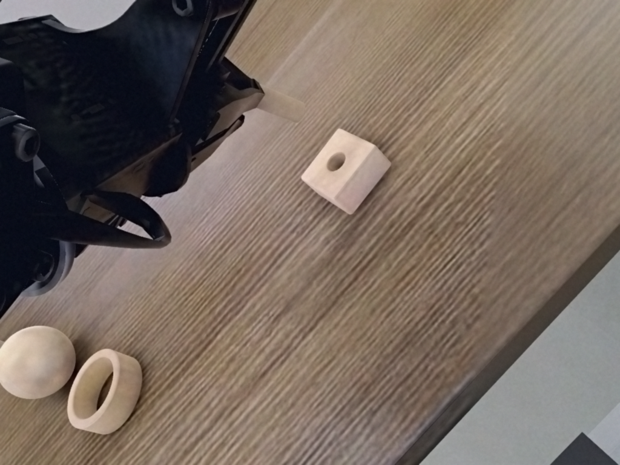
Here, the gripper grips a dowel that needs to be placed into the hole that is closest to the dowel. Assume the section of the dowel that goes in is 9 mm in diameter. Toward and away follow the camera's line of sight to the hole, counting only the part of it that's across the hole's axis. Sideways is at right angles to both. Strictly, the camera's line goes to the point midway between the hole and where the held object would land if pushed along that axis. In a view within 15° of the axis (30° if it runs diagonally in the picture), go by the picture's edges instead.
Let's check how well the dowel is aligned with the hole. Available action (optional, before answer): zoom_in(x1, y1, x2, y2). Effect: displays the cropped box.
zoom_in(250, 50, 380, 180)
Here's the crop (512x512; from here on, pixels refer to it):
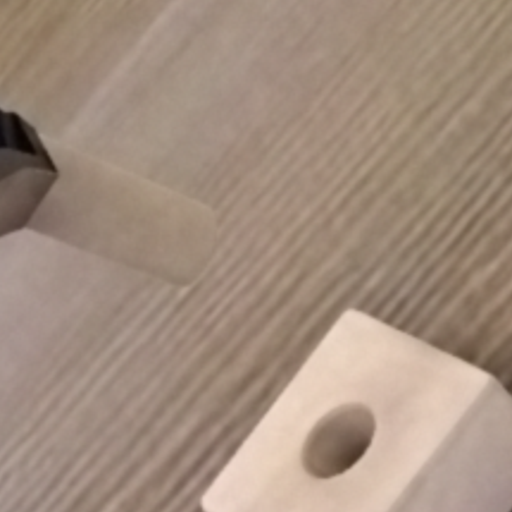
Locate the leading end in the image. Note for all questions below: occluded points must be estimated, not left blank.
[193, 247]
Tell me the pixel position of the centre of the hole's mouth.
[336, 438]
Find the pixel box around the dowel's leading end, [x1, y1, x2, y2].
[168, 205, 218, 288]
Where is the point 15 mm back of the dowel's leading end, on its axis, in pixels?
[71, 197]
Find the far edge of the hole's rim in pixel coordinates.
[317, 419]
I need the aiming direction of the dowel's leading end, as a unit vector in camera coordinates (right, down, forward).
[0.81, 0.21, 0.56]
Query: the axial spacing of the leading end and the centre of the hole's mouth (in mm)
32.0 mm
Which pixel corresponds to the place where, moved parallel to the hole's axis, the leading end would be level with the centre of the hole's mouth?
[360, 416]
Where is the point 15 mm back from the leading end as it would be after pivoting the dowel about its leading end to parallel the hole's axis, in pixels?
[102, 155]
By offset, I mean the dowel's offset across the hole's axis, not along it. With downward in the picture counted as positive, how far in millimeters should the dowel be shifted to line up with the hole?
+3.7 mm
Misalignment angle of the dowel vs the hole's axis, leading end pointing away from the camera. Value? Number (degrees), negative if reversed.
-2.2
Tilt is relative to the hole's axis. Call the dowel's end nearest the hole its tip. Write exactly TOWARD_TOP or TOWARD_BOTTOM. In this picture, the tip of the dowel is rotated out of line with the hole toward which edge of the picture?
TOWARD_TOP
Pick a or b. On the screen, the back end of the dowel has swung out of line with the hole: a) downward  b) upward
a
